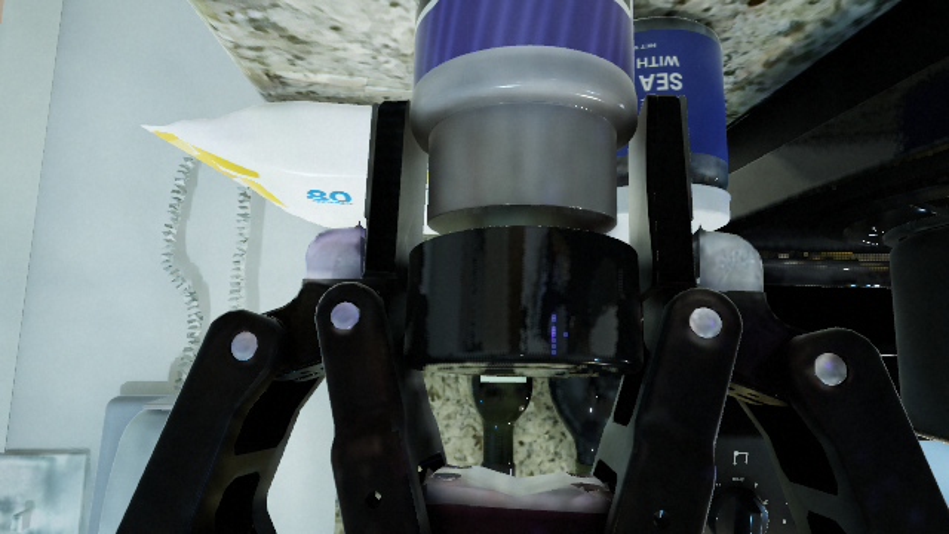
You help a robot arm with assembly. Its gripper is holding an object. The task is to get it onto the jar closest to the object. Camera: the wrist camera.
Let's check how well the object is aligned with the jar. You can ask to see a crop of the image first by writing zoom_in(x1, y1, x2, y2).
zoom_in(340, 100, 760, 520)
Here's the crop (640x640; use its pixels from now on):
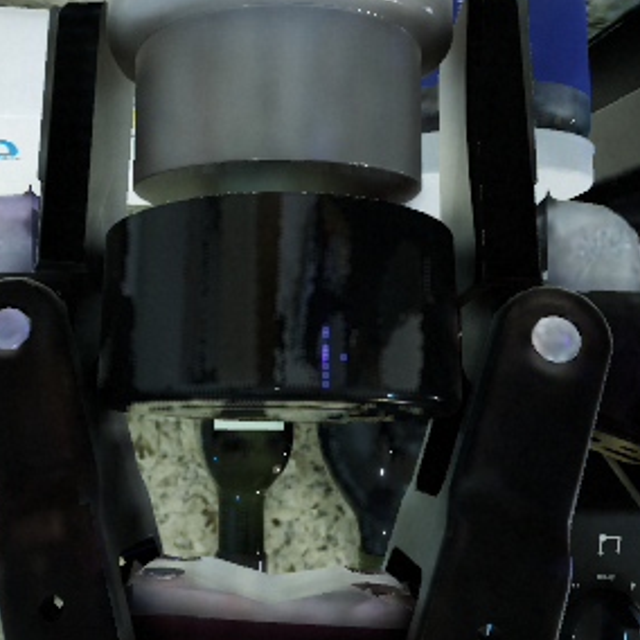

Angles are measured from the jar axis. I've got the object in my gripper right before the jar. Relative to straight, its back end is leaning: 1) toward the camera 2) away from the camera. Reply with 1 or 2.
1

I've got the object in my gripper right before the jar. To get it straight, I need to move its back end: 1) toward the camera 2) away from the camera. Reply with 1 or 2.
2

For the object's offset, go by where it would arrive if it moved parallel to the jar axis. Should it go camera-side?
No.

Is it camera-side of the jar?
Yes.

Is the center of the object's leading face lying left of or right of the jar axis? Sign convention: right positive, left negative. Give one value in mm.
+0.1

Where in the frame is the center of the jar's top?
(275, 195)

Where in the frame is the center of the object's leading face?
(275, 247)

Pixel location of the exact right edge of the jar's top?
(421, 195)

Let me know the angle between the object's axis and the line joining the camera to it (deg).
75 degrees

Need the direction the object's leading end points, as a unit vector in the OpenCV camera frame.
[0.02, -0.97, 0.25]

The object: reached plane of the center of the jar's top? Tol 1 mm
No

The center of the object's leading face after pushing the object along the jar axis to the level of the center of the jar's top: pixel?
(276, 192)

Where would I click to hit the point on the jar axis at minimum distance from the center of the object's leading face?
(274, 249)
